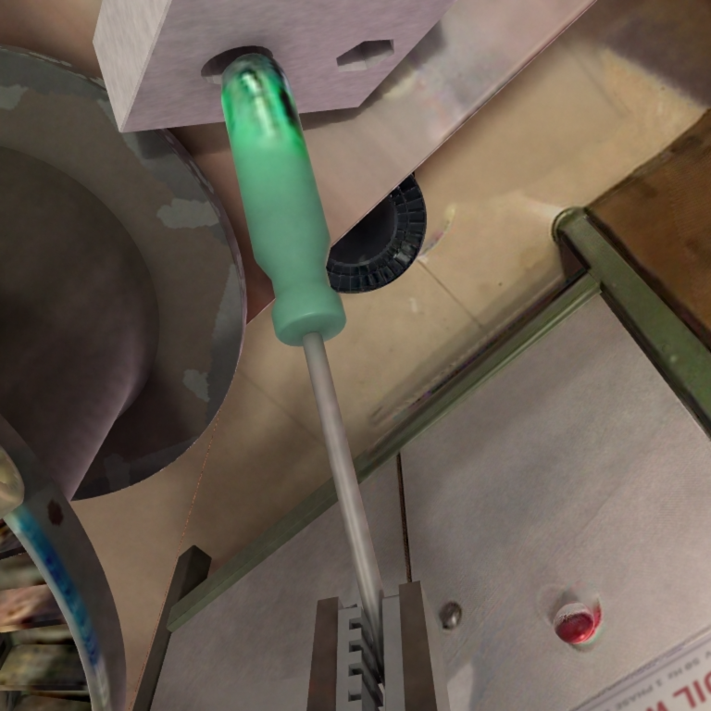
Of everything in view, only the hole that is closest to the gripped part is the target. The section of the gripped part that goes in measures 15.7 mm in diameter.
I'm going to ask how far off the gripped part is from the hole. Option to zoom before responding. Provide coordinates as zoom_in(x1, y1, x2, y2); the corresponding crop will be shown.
zoom_in(50, 0, 440, 390)
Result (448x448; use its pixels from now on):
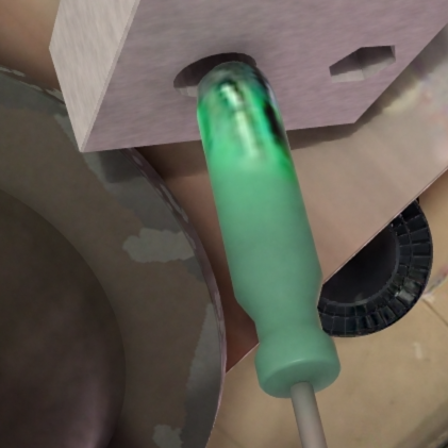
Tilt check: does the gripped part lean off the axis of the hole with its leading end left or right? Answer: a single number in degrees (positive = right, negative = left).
3
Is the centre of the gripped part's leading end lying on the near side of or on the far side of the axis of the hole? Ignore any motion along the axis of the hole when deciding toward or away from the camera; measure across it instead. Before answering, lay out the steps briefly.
Leading end at (230, 81), hole at (215, 75)
Gap along the axis ≈ 3.3 mm
Pushed straight in, it lands at (226, 65)
Its miss has a component of 6.7 px to the near side
Scale that way ≈ 2.32 px/mm
Offset = 6.7 / 2.32 = 2.9 mm
Answer: near side
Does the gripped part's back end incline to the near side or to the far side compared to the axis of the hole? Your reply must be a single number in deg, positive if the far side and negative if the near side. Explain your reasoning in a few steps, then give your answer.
If it were straight, the gripped part would be seen about 66° from end-on
It's seen about 47° from end-on
Its back end leans 66 - 47 = 19° to the near side, so its leading end points to the far side
Answer: -19
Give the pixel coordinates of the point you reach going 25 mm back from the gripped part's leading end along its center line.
(255, 184)
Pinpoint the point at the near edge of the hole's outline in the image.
(208, 56)
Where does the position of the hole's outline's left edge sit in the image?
(173, 87)
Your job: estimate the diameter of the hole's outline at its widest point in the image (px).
86 px
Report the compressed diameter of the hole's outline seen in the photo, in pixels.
39 px
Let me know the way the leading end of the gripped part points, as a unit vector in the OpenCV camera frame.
[-0.23, -0.90, 0.38]
